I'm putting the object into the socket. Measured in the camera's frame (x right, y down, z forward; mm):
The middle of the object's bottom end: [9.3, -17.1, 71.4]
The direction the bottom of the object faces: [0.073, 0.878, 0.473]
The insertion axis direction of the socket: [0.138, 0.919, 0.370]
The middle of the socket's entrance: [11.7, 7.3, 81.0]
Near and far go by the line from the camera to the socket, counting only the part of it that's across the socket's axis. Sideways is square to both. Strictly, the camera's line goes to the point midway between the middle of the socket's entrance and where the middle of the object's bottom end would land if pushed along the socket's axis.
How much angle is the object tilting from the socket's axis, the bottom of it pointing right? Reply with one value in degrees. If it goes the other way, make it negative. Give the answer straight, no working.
-4
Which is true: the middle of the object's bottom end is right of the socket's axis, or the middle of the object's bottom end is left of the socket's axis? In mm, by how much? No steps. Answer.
Right, 1.2 mm
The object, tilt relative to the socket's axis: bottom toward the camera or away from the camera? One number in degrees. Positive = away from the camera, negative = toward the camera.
6
